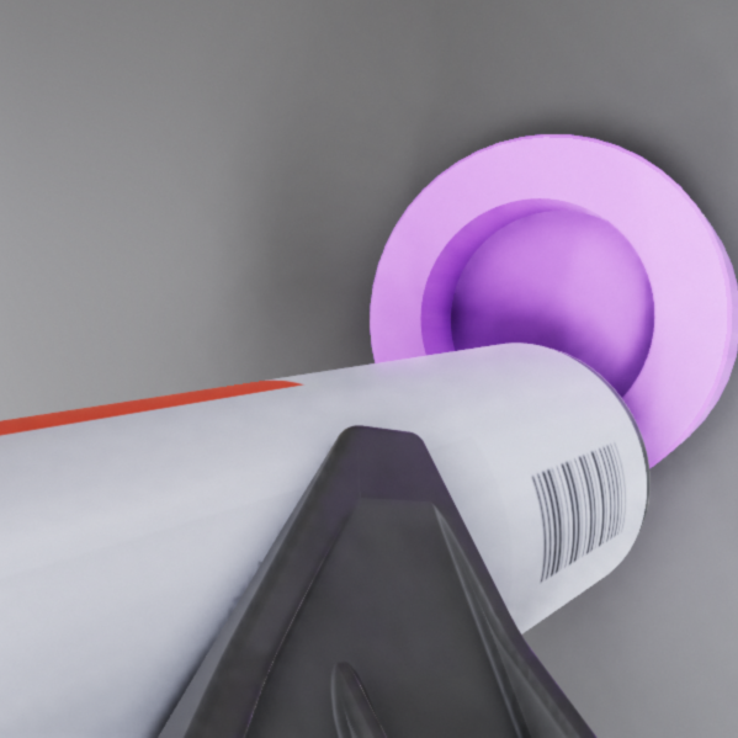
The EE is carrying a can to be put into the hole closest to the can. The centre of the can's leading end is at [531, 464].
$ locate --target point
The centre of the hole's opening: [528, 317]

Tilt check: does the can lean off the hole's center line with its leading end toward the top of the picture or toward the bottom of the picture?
Up

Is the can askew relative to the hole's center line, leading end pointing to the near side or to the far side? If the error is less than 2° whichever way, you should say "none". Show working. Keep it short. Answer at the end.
If it were straight, the can would be seen about 19° from end-on
It's seen about 32° from end-on
Its tail end leans 32 - 19 = 13° to the far side, so its leading end points to the near side
Final answer: Near side

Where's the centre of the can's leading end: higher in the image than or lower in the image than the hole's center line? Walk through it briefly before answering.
Leading end at [531, 464], hole at [528, 317]
Gap along the axis ≈ 10.5 mm
Pushed straight in, it lands at [545, 457]
Its miss has a component of 141.0 px toward the bottom of the picture
Scale that way ≈ 4.46 px/mm
Offset = 141.0 / 4.46 = 31.6 mm
Final answer: Lower

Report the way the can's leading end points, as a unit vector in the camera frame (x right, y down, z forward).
[0.68, -0.08, 0.73]

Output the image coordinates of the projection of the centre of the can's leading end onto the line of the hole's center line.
[513, 316]

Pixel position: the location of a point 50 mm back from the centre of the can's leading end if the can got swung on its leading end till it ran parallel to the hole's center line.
[435, 507]
